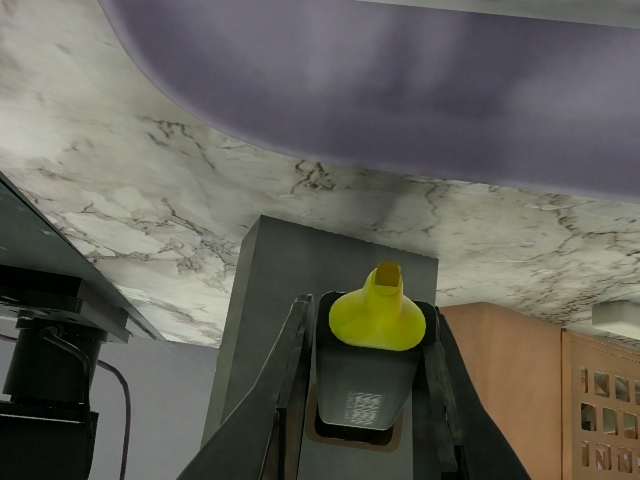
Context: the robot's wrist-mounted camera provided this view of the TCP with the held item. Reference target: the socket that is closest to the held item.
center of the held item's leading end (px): [356, 410]
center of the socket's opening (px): [355, 416]
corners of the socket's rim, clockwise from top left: [319, 385], [396, 398], [391, 447], [312, 435]
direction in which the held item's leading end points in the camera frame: [-0.01, 0.54, 0.84]
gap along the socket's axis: 9.7 mm
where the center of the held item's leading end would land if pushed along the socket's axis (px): [346, 409]
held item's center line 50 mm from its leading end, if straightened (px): [428, 415]

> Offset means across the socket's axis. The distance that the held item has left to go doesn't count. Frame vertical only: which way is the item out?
Toward the top

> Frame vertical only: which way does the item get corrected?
Toward the bottom

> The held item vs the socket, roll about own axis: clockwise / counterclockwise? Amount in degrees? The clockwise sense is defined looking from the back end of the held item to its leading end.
clockwise, 0.6 deg

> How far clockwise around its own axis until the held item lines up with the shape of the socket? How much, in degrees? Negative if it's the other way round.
-0.6

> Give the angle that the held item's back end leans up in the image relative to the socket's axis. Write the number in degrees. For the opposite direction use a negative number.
15.3

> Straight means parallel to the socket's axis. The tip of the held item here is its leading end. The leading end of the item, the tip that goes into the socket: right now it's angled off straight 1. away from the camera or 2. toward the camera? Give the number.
1

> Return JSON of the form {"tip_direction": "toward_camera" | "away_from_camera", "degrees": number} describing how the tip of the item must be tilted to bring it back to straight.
{"tip_direction": "toward_camera", "degrees": 19.1}

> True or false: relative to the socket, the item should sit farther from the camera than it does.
True

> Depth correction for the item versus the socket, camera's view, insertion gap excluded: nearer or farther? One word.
farther
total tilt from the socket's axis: 24.3 deg
